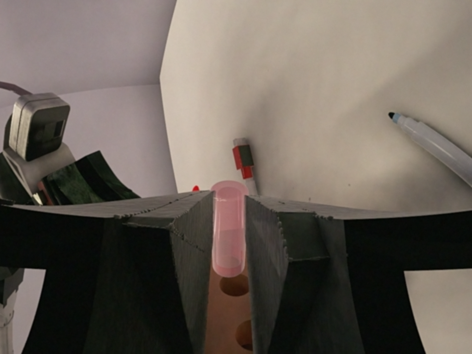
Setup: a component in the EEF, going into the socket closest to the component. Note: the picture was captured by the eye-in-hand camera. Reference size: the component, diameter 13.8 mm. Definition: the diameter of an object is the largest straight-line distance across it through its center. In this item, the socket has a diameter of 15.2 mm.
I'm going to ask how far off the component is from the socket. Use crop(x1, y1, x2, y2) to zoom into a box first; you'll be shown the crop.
crop(140, 110, 340, 310)
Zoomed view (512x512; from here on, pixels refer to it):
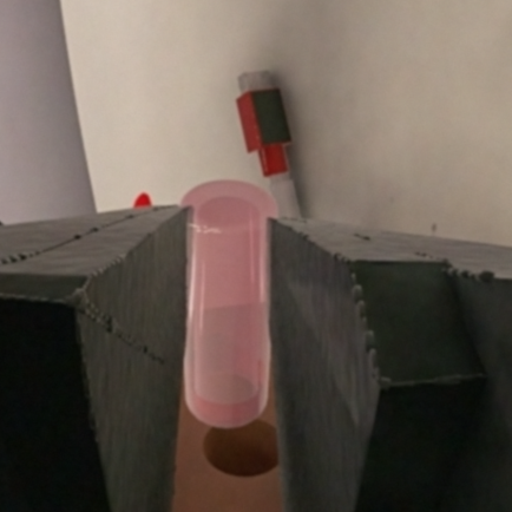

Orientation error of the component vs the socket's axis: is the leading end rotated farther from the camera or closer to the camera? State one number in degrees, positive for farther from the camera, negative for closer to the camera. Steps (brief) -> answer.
If it were straight, the component would be seen about 47° from end-on
It's seen about 39° from end-on
Its rear end leans 47 - 39 = 8° closer to the camera, so its leading end points farther from the camera
Answer: 8

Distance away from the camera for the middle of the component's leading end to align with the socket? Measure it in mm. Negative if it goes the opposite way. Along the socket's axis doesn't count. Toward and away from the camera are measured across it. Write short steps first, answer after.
Leading end at (226, 396), socket at (244, 445)
Gap along the axis ≈ 12.9 mm
Pushed straight in, it lands at (225, 446)
Its miss has a component of 0.8 px closer to the camera
Scale that way ≈ 3.94 px/mm
Offset = 0.8 / 3.94 = 0.2 mm
Answer: 0.2

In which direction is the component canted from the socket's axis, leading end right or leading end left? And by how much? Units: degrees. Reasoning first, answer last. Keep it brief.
Leading end at (226, 396)
30 mm back along its center line: (227, 256)
If it were straight, that would be at (229, 241)
The difference has a component of 0.7 px left
At about 7.17 px/mm, that's 0.7 / 7.17 = 0.1 mm
Its rear end leans asin(0.1 / 30) = 0° that way
Answer: 0 degrees

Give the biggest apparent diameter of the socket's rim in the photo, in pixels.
83

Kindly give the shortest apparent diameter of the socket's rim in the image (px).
59

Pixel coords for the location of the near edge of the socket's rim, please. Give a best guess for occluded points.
(243, 477)

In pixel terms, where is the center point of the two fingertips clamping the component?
(228, 210)

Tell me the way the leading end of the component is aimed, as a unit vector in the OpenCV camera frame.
[-0.03, 0.88, 0.48]

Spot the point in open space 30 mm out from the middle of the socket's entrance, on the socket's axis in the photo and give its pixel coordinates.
(249, 315)

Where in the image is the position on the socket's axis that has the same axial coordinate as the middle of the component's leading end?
(246, 396)

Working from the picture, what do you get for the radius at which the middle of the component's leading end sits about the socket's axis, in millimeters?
3.4
